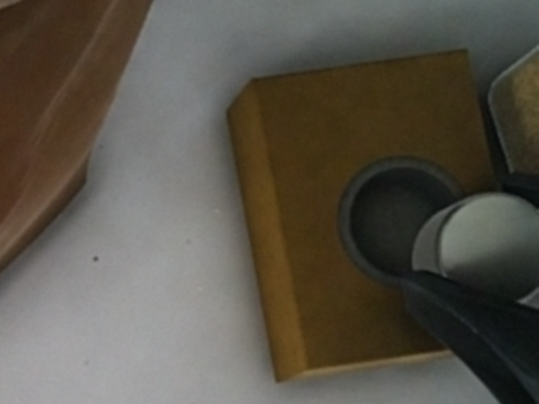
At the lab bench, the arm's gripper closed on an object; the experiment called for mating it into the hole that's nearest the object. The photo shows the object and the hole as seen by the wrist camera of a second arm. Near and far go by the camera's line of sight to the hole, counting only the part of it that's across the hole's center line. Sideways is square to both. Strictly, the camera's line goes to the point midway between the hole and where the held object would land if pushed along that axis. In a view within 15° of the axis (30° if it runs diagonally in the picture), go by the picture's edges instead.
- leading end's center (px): (470, 260)
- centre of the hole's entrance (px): (406, 222)
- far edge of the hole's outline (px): (454, 196)
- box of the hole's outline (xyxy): [349, 167, 462, 278]
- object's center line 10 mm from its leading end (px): (485, 254)
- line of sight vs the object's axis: 29°
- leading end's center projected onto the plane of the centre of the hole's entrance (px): (459, 265)
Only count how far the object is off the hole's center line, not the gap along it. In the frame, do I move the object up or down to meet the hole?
up
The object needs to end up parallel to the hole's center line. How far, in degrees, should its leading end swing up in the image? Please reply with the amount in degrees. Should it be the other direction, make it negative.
-2
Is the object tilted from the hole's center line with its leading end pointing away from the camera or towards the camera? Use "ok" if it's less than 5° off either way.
ok
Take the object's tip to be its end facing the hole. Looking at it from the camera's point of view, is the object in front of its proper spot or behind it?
behind
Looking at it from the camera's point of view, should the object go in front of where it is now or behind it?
front
